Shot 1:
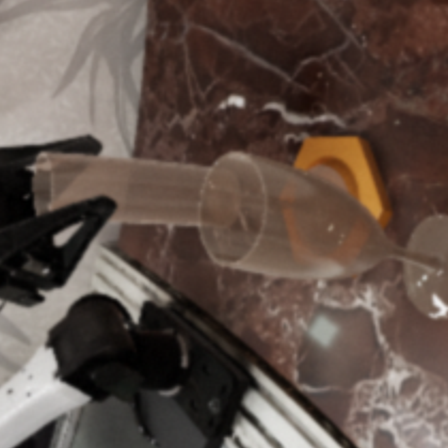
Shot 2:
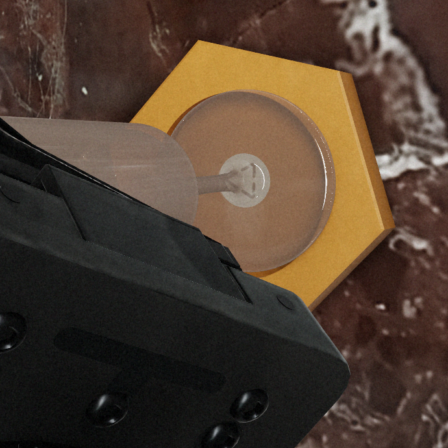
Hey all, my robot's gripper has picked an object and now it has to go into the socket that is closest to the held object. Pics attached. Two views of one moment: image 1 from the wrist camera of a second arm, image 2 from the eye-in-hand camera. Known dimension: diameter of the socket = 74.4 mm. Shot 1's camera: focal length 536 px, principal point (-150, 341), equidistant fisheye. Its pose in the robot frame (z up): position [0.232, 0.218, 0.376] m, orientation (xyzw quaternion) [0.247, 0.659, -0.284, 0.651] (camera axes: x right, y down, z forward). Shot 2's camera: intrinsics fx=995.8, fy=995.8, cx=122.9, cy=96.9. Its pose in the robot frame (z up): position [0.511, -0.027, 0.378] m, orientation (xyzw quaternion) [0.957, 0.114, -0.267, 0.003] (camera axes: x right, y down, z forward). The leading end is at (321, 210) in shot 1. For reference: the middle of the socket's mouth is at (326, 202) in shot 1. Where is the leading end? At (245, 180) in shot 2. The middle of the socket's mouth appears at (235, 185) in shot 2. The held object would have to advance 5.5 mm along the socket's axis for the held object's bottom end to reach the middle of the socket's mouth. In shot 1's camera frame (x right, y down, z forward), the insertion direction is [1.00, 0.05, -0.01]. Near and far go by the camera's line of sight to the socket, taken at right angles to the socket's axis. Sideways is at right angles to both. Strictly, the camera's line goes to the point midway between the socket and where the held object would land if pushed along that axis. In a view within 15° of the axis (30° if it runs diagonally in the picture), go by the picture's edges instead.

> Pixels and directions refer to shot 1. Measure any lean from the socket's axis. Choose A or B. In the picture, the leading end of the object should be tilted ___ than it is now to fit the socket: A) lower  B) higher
A
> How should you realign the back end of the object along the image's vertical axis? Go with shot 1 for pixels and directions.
Tilt it up
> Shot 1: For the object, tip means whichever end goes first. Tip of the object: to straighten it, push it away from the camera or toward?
Away
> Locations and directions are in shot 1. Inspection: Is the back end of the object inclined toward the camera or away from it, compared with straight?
The back end is inclined 2° away from the camera.
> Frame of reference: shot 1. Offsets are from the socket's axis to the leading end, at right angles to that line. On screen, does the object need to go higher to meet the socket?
Yes
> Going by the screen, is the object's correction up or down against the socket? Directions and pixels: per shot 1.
The correction is up on the screen.
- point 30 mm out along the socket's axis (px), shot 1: (303, 195)
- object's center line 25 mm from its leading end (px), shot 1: (301, 207)
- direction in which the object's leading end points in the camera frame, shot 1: [1.00, -0.02, -0.08]
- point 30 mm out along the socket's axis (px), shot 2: (201, 186)
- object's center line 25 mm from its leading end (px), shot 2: (223, 182)
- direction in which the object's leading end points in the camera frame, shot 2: [0.43, 0.04, 0.90]
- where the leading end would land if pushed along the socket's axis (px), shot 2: (251, 179)
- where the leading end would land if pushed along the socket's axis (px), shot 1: (325, 211)
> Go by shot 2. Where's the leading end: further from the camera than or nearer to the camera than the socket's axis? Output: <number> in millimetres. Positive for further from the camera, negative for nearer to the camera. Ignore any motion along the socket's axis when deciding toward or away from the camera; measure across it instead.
-7
